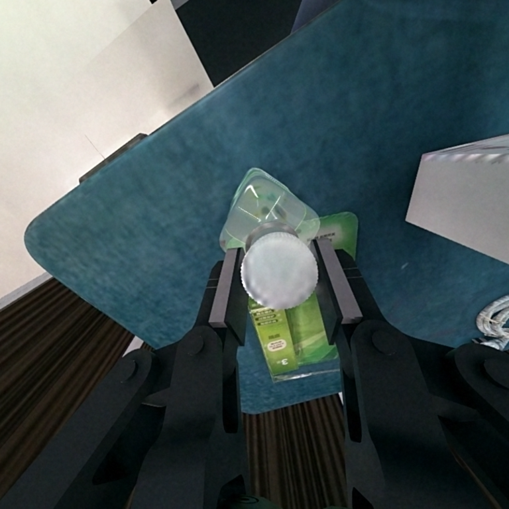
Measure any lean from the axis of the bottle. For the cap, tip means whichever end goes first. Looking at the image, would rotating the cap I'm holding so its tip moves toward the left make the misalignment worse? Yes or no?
No
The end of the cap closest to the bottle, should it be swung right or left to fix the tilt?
It should be swung left.
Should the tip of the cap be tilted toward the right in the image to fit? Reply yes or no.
no
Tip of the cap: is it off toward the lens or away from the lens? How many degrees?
Away from the lens, 18°
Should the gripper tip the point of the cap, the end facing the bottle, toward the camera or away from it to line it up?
Toward the camera
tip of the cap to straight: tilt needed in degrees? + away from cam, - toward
-18°
